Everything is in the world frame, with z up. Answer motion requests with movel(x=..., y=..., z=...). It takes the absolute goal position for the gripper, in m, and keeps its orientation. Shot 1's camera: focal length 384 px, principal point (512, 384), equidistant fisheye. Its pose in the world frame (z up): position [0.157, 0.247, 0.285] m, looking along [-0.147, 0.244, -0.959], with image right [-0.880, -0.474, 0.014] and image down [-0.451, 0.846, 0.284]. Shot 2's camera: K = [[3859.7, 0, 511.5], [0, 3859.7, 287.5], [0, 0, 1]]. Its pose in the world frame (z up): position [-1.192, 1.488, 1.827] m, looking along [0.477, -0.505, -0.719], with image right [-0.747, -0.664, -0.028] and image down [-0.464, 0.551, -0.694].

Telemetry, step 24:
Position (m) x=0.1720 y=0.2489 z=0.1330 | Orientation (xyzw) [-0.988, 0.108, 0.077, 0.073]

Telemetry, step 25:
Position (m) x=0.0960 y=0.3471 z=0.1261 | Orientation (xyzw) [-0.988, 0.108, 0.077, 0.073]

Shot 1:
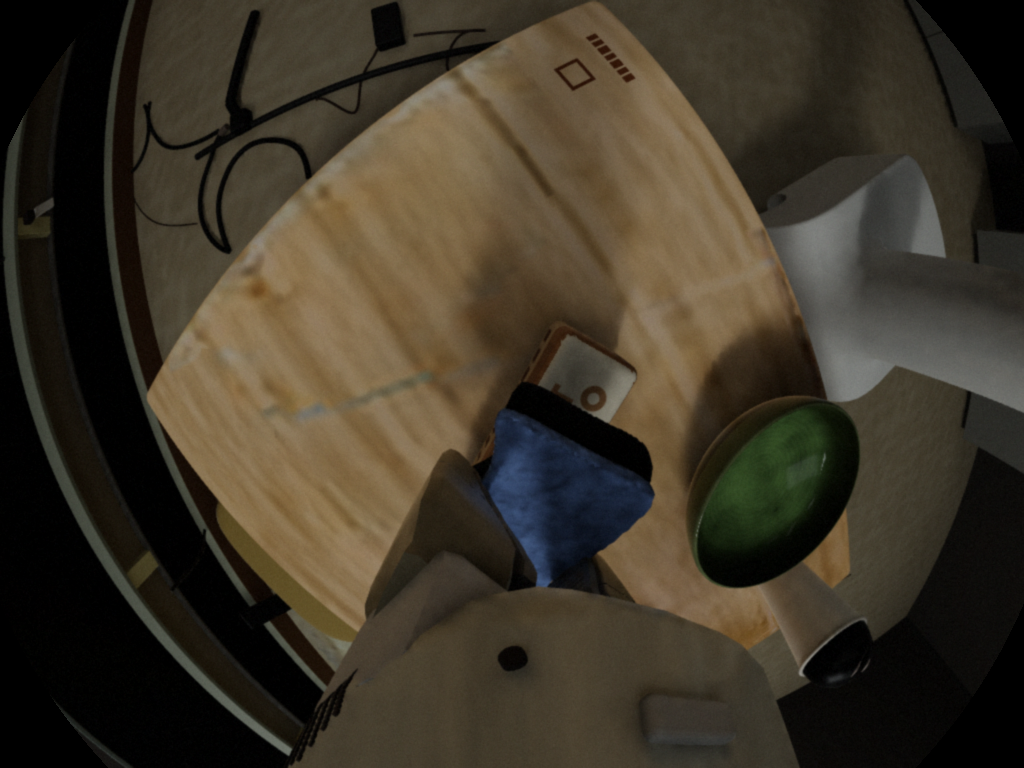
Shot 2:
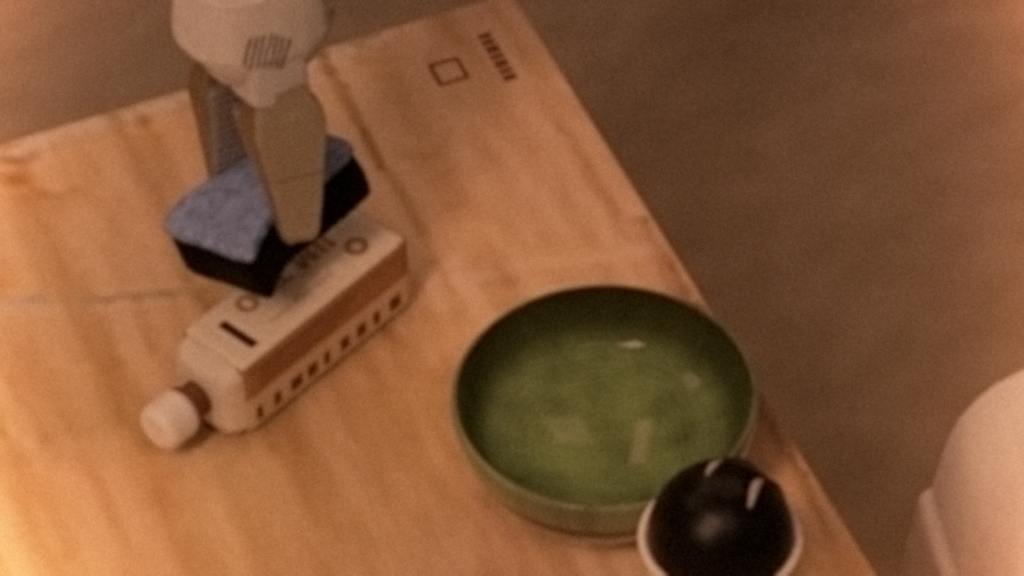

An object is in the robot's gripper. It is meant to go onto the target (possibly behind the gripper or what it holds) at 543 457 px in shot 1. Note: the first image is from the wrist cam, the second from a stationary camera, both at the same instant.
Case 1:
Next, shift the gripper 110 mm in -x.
movel(x=-0.0140, y=0.3471, z=0.1261)

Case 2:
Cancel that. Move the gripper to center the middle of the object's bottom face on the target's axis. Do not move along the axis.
movel(x=0.0858, y=0.3471, z=0.1261)

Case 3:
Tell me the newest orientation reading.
[-0.988, 0.108, 0.077, 0.073]

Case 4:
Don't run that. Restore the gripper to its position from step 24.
movel(x=0.1720, y=0.2489, z=0.1330)
